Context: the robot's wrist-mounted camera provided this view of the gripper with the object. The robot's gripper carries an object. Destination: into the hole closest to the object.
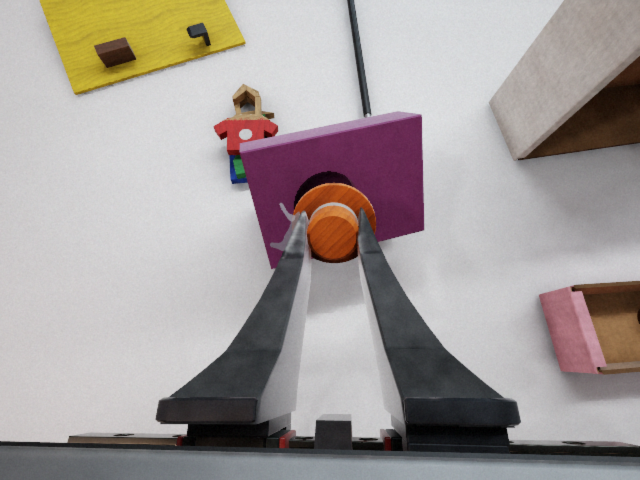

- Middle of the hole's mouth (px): (327, 204)
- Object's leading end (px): (333, 223)
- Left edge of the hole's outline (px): (294, 207)
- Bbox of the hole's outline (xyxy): [294, 171, 359, 235]
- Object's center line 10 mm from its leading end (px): (333, 232)
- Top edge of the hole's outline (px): (327, 171)
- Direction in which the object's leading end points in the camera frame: [0.06, -0.40, 0.92]
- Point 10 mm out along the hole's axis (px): (331, 210)
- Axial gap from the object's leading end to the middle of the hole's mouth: 38.8 mm
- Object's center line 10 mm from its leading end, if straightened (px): (340, 232)
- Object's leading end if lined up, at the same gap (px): (347, 232)
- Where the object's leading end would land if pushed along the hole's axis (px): (315, 197)

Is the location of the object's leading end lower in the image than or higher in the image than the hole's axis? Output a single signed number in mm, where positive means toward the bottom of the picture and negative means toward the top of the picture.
-4.6

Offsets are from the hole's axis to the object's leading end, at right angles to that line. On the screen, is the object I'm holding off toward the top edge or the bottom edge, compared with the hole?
top

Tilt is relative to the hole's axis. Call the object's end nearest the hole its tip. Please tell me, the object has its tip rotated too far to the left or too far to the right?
Too far to the right.

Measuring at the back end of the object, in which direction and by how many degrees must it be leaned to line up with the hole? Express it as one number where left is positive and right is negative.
-16°
